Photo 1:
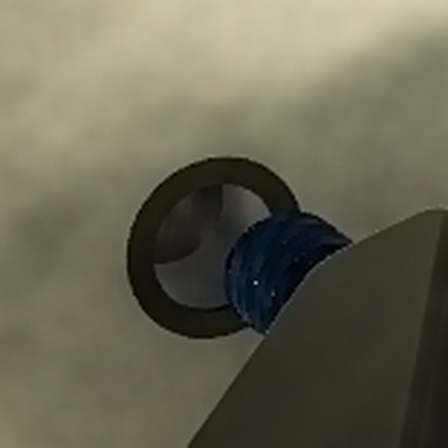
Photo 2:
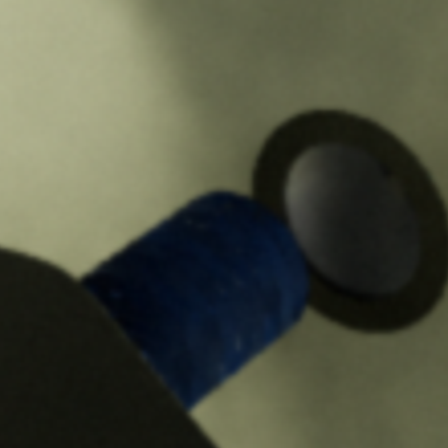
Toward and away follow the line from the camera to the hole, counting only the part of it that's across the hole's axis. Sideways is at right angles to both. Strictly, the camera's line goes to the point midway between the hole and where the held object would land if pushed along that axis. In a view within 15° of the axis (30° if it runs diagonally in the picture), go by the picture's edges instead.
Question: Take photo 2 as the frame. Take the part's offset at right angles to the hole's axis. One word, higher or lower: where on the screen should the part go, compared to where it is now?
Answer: lower
